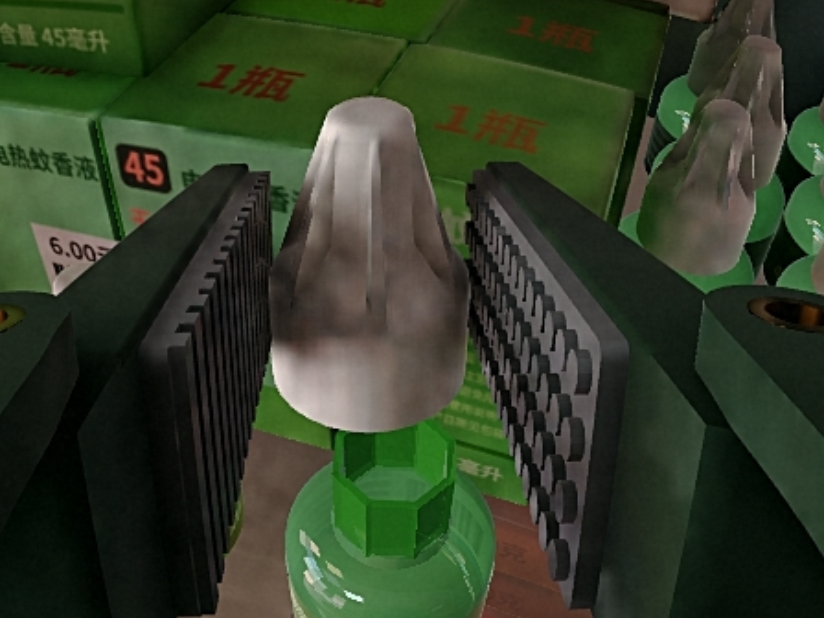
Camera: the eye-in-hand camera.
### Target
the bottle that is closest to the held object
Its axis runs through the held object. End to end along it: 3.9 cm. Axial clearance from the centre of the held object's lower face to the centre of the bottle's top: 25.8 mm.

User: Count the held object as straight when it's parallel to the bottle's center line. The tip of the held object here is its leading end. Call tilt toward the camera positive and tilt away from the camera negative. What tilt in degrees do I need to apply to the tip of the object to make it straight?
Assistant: -6°
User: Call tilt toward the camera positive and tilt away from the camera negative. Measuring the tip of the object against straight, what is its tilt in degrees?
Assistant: +6°
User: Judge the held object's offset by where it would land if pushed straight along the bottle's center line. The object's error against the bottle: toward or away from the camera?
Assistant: Toward
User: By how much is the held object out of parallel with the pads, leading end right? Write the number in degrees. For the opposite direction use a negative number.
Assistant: 0
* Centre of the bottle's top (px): [394, 456]
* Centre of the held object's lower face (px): [369, 364]
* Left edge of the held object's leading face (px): [273, 362]
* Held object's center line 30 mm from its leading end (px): [369, 179]
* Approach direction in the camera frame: [-0.03, 0.57, 0.82]
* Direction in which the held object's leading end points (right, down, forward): [-0.02, 0.66, 0.75]
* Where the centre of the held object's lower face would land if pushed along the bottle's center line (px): [368, 469]
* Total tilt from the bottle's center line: 6 deg
